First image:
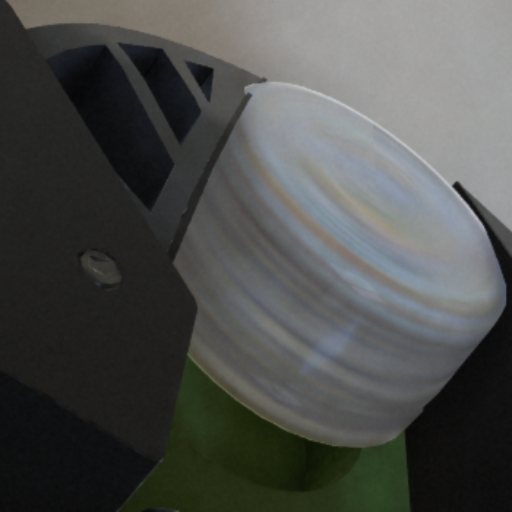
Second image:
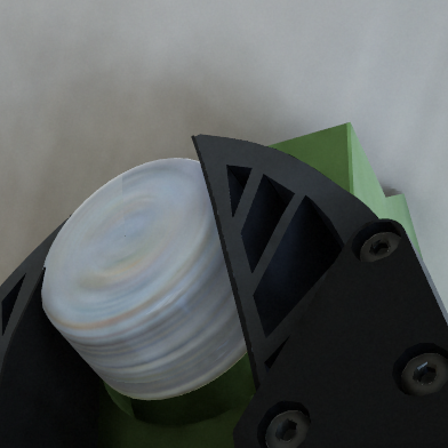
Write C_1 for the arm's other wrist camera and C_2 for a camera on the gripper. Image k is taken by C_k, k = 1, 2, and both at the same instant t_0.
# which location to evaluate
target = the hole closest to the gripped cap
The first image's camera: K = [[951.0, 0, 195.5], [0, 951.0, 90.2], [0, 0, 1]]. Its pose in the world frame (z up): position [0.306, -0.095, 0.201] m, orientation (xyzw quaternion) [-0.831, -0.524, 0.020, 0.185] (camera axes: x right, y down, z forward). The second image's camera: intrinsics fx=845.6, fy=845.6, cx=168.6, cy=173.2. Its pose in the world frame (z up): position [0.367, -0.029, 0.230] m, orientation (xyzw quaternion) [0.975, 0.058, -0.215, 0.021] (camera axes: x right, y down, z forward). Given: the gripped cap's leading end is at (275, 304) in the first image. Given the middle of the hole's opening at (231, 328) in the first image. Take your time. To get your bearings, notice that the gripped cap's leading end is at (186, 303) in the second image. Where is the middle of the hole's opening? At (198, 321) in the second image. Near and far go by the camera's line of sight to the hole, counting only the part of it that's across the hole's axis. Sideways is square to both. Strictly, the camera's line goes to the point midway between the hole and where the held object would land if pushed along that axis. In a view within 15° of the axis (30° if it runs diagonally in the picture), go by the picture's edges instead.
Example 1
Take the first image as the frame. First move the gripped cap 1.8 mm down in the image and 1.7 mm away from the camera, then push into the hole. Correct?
Not yet. That move goes the wrong way. Swing the gripped cap's rear end 5° down in the image, pivoting on its leading end. Move the gripped cap 1.8 mm up in the image and 1.7 mm away from the camera. Then guide it straight in.
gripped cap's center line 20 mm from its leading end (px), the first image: (372, 189)
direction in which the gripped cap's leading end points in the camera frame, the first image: [-0.52, 0.75, 0.40]
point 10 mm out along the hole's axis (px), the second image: (175, 291)
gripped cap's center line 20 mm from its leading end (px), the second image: (127, 238)
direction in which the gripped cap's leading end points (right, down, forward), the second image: [0.52, 0.65, 0.55]
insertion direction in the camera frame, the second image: [0.46, 0.67, 0.58]
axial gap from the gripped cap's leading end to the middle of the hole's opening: 8.2 mm
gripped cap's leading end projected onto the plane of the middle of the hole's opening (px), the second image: (204, 328)
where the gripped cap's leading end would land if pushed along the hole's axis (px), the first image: (236, 343)
